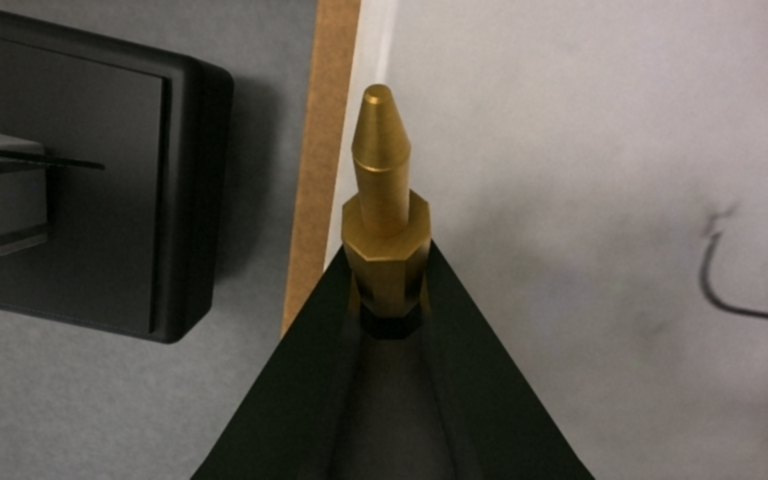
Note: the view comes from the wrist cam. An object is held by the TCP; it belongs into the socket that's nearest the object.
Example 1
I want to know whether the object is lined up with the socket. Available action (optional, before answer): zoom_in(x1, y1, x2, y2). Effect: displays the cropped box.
zoom_in(190, 80, 520, 410)
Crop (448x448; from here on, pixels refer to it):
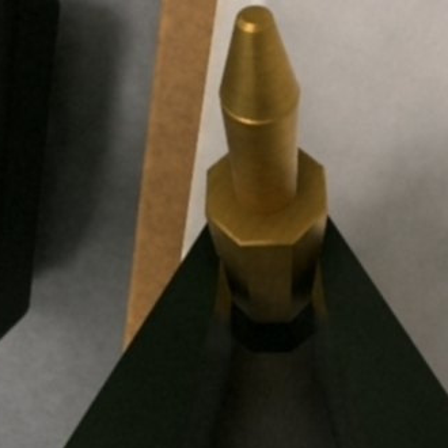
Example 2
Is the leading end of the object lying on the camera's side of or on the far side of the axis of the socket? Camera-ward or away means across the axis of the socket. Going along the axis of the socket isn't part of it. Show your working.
Leading end at (271, 283), socket at (271, 316)
Gap along the axis ≈ 4.0 mm
Pushed straight in, it lands at (272, 302)
Its miss has a component of 14.4 px away from the camera
Scale that way ≈ 4.91 px/mm
Offset = 14.4 / 4.91 = 2.9 mm
Answer: Far side
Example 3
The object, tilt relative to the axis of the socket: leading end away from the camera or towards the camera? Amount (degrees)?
Away, 27°
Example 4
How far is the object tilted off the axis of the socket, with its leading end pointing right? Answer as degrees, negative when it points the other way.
1
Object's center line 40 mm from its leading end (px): (260, 110)
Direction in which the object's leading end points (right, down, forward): [0.04, 0.45, 0.89]
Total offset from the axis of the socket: 2.9 mm
